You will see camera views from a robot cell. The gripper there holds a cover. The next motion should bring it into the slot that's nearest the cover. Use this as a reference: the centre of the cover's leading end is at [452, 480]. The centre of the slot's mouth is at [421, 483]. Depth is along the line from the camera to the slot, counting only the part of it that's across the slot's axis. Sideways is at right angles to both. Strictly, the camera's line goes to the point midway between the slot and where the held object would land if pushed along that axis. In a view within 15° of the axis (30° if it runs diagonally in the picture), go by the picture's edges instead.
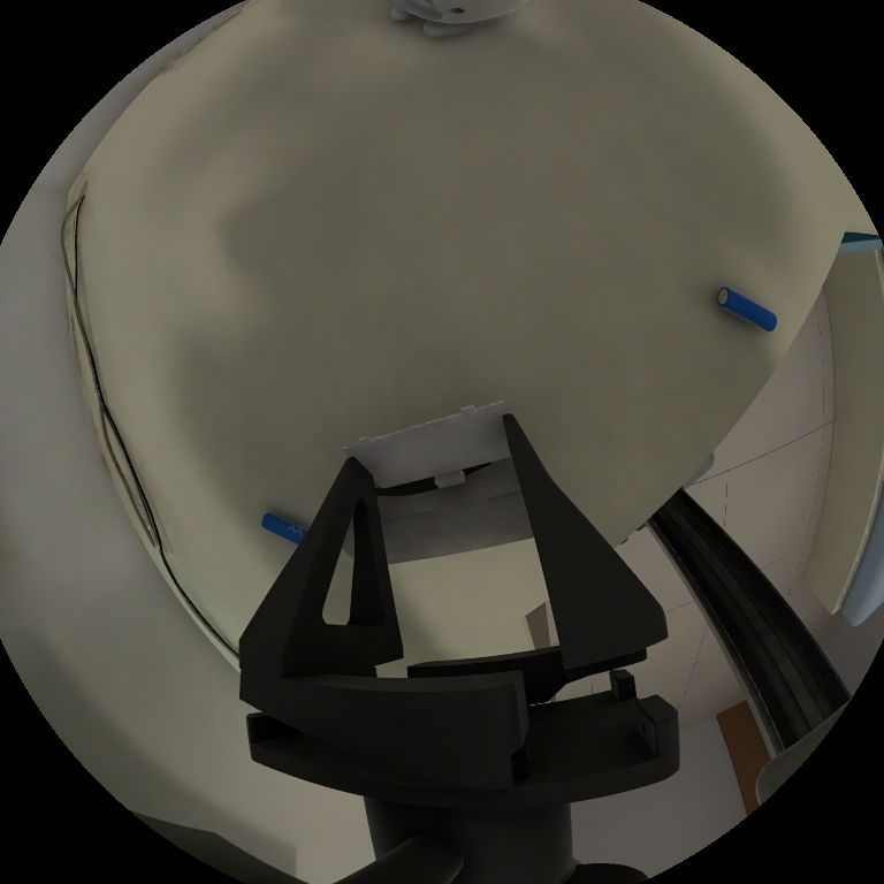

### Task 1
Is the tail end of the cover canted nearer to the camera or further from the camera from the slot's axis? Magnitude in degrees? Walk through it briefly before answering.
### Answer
Leading end at [452, 480]
30 mm back along its center line: [423, 439]
If it were straight, that would be at [424, 426]
The difference has a component of 9.3 px nearer to the camera
At about 1.72 px/mm, that's 9.3 / 1.72 = 5.4 mm
Its tail end leans asin(5.4 / 30) = 10° that way, so its leading end points further from the camera
=> Nearer, 10 deg
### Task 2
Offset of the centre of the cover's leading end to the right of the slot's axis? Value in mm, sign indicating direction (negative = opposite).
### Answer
+12.0
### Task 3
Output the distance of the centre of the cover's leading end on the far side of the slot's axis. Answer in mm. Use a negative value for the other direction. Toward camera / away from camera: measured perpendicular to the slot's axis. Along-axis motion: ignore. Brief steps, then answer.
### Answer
Leading end at [452, 480], slot at [421, 483]
Gap along the axis ≈ 4.4 mm
Pushed straight in, it lands at [455, 486]
Its miss has a component of 20.2 px nearer to the camera
Scale that way ≈ 1.65 px/mm
Offset = 20.2 / 1.65 = 12.2 mm
=> -12.2
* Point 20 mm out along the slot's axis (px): [401, 452]
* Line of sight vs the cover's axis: 34 deg
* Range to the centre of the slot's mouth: 14.8 cm
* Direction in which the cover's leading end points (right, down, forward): [0.34, 0.55, 0.76]
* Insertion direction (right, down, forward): [0.35, 0.70, 0.63]
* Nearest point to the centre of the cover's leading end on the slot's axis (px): [417, 477]
